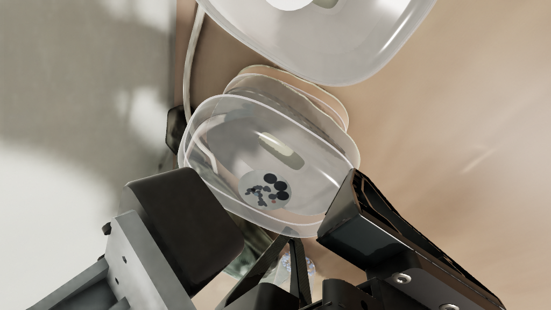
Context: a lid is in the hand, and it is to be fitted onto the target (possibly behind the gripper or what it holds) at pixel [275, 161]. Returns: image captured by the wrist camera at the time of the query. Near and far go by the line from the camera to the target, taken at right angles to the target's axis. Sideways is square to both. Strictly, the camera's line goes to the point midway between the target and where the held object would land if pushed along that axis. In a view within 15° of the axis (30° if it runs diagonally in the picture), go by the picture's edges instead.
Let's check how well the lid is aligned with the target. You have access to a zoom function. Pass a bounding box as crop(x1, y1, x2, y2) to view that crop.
crop(140, 0, 450, 310)
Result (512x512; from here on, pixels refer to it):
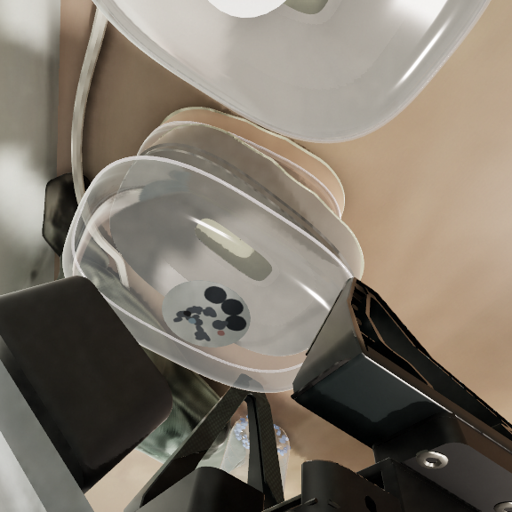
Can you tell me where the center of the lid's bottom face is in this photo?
[214, 283]
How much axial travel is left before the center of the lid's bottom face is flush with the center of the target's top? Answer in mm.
17 mm
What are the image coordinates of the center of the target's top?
[224, 267]
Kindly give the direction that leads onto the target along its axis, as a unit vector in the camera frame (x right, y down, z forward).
[0.29, -0.52, 0.81]
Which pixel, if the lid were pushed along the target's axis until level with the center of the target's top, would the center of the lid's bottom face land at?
[224, 264]
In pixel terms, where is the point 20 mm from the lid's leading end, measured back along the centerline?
[206, 312]
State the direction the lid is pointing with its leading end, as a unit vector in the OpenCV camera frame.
[0.14, -0.55, 0.83]
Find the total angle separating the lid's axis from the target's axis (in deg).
9.3 degrees
